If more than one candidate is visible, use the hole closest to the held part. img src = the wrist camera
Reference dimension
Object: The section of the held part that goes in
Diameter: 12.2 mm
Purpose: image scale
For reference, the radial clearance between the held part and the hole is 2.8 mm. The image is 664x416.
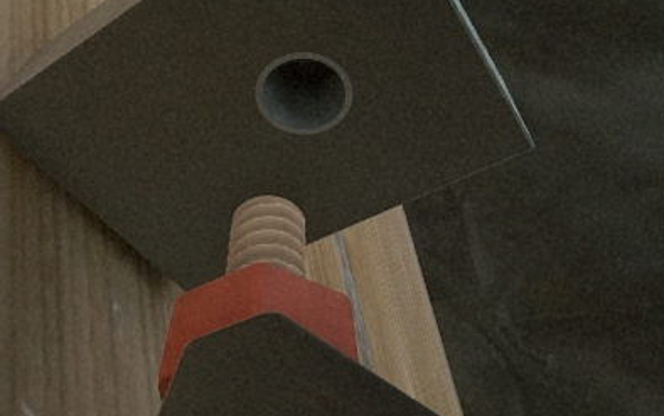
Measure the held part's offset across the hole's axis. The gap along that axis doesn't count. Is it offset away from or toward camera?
Away
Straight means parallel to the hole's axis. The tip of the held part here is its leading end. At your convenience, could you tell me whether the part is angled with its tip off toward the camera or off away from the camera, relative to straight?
Away
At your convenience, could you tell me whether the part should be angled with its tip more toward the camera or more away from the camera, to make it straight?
Toward
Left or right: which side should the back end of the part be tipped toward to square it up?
Left
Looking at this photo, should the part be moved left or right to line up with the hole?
It should be moved right.
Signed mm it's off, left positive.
4.6 mm
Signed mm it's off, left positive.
4.6 mm
